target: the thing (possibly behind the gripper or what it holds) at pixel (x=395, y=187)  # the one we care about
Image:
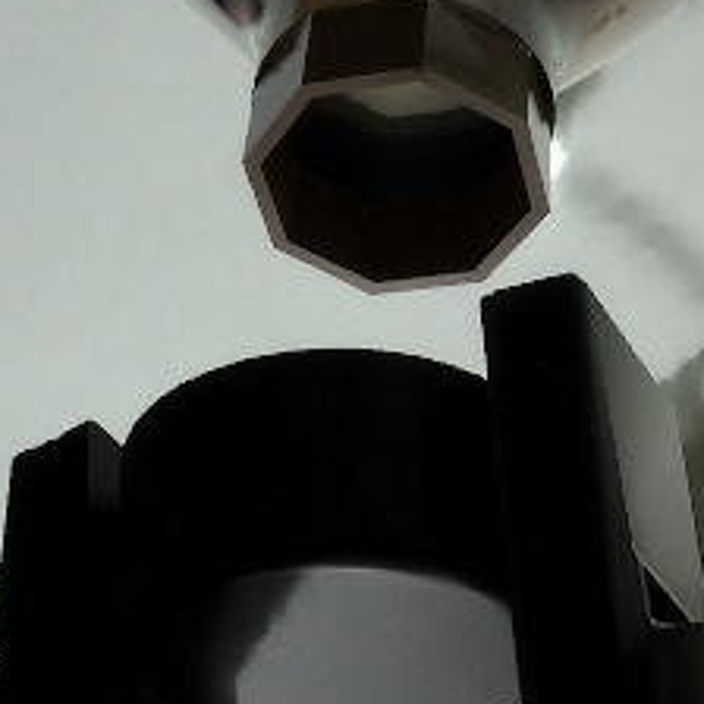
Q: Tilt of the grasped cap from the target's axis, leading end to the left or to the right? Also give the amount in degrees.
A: Left, 6.5 deg

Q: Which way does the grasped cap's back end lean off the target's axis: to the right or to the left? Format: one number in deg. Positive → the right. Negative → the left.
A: 6.5

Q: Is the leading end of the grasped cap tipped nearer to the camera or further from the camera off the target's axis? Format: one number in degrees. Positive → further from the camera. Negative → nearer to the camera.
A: -8.7

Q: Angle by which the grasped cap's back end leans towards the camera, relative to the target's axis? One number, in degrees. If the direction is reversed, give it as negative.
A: -8.7

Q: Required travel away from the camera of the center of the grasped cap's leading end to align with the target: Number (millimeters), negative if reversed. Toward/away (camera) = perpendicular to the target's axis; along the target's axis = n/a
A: -2.4

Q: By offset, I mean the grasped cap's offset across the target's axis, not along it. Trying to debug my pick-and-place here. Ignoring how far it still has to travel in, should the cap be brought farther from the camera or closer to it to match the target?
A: Closer

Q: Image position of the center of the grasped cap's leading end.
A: [334, 466]

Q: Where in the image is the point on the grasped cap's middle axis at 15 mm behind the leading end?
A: [339, 659]

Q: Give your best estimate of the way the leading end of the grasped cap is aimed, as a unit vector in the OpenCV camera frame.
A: [0.03, -0.77, 0.63]

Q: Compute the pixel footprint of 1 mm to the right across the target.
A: 12.2

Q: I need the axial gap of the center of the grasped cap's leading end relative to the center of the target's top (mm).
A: 28.2 mm

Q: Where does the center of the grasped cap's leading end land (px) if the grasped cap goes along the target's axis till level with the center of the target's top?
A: [363, 206]

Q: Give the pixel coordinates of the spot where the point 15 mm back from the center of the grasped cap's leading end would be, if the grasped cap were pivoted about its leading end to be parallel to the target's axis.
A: [315, 639]
